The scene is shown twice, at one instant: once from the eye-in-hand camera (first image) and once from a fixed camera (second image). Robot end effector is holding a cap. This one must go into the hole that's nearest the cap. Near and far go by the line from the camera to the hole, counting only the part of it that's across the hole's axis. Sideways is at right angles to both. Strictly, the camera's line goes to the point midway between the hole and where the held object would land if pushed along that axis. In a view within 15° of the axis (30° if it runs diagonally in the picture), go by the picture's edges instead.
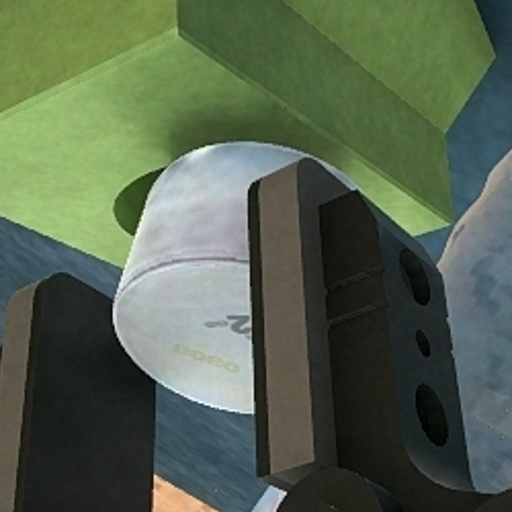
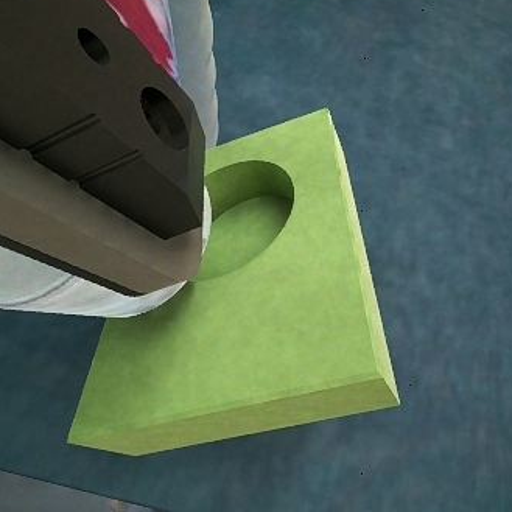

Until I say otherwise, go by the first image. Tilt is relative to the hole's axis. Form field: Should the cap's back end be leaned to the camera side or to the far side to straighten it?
The back end should be leaned 17.7° to the far side.

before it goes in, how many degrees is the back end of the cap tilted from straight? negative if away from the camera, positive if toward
+17.7°

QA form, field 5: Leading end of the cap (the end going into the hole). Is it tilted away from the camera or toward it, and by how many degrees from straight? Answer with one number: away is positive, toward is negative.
17.7°

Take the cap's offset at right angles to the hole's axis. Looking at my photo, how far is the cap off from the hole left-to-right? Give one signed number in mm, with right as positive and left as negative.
+5.6 mm

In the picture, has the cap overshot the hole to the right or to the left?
It has overshot to the right.

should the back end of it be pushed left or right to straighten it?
right

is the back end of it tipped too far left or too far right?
left

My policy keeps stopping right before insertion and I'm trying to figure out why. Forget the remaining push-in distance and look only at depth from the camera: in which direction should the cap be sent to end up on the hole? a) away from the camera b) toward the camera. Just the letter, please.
a

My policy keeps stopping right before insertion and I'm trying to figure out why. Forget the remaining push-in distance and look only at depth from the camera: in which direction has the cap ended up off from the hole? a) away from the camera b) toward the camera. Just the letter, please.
b

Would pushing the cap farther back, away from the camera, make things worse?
No
